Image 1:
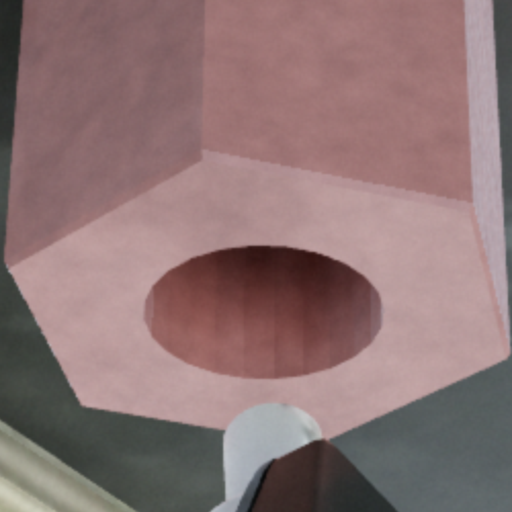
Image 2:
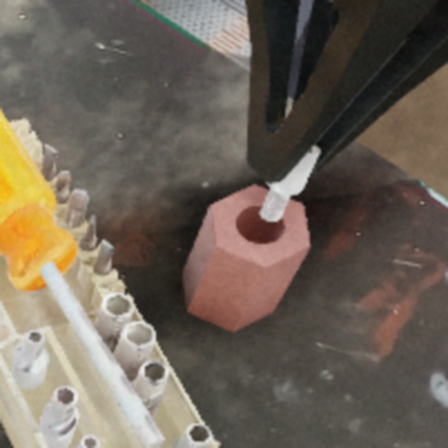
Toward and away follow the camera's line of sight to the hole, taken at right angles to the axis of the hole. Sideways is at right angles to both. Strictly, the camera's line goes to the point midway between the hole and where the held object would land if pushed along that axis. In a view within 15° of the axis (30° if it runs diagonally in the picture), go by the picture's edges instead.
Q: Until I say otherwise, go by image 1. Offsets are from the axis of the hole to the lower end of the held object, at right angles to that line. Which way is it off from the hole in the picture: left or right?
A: Right

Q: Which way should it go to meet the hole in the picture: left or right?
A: Left

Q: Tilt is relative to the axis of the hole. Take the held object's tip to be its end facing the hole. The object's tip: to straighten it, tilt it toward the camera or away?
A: Toward, by 17°.

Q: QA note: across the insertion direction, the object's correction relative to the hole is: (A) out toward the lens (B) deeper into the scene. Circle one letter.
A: A

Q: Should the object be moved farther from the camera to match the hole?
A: No

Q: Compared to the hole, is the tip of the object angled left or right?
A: Left.

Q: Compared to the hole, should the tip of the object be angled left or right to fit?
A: Right.
